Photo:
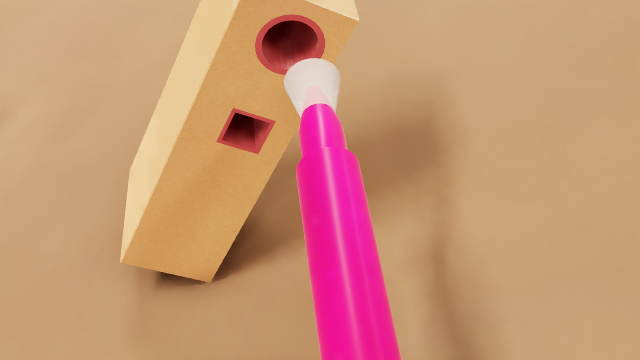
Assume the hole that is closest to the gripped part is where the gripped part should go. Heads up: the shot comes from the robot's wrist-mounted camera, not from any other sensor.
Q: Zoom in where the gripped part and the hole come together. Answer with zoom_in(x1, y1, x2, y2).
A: zoom_in(190, 20, 440, 270)
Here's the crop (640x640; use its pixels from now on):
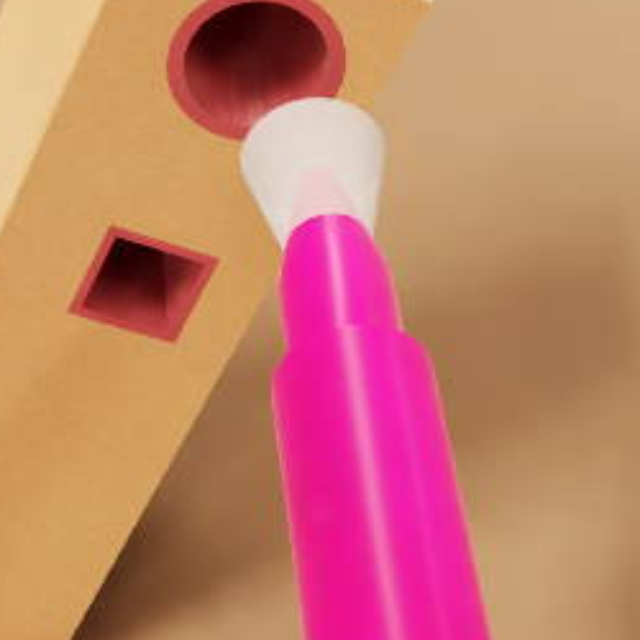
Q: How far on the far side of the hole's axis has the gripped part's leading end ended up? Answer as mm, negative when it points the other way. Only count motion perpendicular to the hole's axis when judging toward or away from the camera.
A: 2
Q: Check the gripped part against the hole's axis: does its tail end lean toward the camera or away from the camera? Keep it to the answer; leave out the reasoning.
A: away
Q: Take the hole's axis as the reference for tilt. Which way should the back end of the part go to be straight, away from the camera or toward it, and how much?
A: Toward the camera, 4 degrees.
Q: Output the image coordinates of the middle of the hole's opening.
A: (256,65)
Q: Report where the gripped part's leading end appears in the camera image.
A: (310,144)
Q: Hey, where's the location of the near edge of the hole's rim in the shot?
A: (245,2)
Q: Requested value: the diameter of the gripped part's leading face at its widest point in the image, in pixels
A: 135 px
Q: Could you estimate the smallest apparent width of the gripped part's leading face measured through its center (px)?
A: 106 px
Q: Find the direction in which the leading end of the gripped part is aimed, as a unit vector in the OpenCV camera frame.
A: [-0.12, -0.72, 0.69]
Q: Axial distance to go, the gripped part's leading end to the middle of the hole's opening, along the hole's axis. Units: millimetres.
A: 14 mm
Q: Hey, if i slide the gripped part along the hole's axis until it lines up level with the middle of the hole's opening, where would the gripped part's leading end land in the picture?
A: (297,73)
